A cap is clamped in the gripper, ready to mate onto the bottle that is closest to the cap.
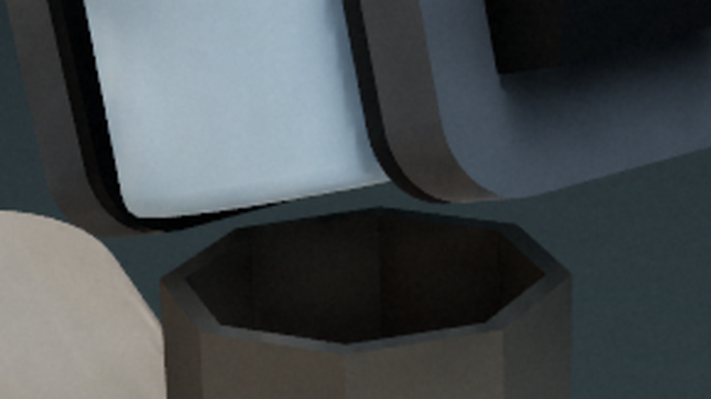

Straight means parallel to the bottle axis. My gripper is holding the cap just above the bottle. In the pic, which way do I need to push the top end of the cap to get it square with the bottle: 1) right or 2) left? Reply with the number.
1
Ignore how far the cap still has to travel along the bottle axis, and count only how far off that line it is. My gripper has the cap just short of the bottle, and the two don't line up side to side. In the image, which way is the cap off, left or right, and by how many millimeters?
Right, 0.9 mm
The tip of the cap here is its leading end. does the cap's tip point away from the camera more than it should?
no
